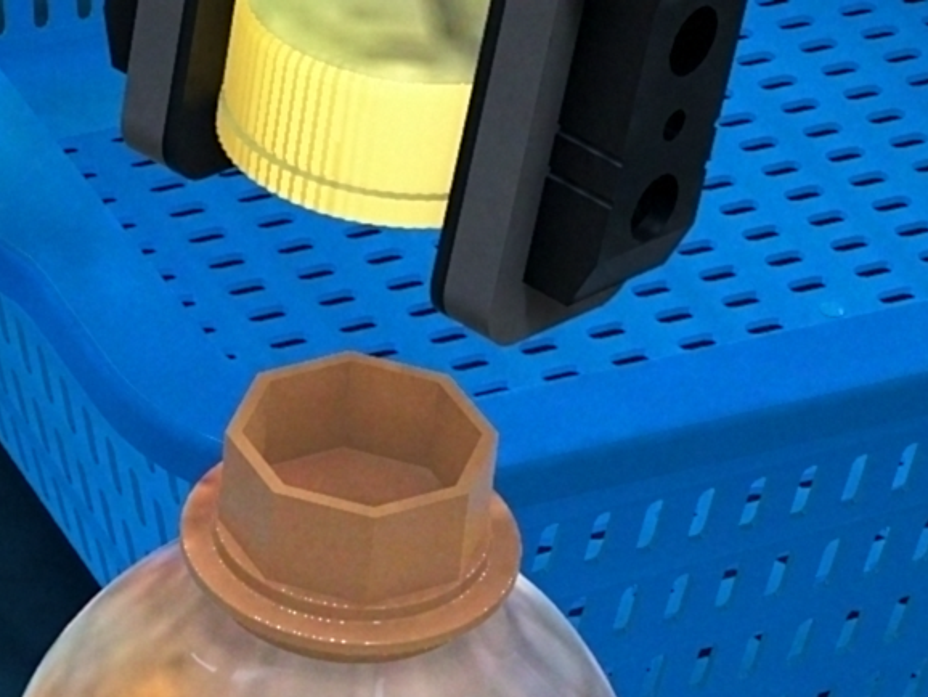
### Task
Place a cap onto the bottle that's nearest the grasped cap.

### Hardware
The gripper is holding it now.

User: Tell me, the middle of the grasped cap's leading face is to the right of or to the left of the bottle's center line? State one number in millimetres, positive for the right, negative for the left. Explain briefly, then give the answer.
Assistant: Leading end at (387, 142), bottle at (362, 431)
Gap along the axis ≈ 31.9 mm
Pushed straight on, it lands at (360, 431)
Its miss has a component of 2.6 px to the left
Scale that way ≈ 10.91 px/mm
Offset = 2.6 / 10.91 = 0.2 mm
Final answer: -0.2
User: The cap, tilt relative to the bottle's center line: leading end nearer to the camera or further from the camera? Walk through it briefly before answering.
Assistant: If it were straight, the cap would be seen about 56° from end-on
It's seen about 61° from end-on
Its top leans 61 - 56 = 5° further from the camera, so its leading end points nearer to the camera
Final answer: nearer
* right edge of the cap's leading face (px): (558, 164)
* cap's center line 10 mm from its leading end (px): (401, 42)
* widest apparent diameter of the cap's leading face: 344 px
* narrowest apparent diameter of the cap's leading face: 165 px
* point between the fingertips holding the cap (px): (385, 158)
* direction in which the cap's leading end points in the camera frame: [-0.10, 0.83, 0.55]
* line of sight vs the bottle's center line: 53 degrees
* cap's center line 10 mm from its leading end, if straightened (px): (396, 47)
